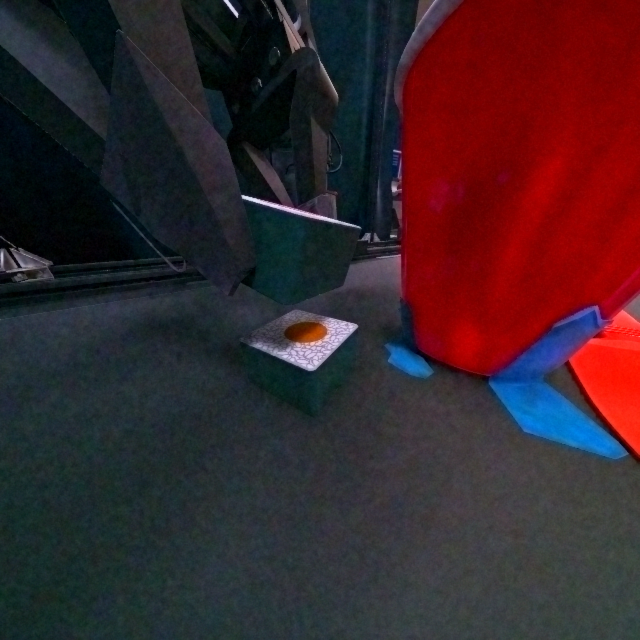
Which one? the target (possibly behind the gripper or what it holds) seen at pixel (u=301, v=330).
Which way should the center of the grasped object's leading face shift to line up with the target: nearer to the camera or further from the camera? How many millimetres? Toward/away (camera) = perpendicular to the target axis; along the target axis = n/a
further, 0.8 mm
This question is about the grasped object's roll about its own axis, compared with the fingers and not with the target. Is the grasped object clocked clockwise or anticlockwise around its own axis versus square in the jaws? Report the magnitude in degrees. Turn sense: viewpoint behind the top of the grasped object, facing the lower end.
clockwise, 1.0°
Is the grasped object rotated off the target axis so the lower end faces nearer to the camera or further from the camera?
further
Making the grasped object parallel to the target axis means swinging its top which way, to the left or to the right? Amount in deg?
left, 15.2°
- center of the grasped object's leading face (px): [279, 274]
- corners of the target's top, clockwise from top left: [235, 338], [295, 308], [360, 323], [312, 371]
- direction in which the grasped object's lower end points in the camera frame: [-0.25, 0.85, 0.46]
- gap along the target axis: 23.9 mm
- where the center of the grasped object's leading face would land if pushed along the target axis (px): [286, 333]
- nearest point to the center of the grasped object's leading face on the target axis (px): [297, 273]
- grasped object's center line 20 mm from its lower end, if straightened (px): [272, 210]
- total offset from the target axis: 6.3 mm
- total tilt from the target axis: 16.1°
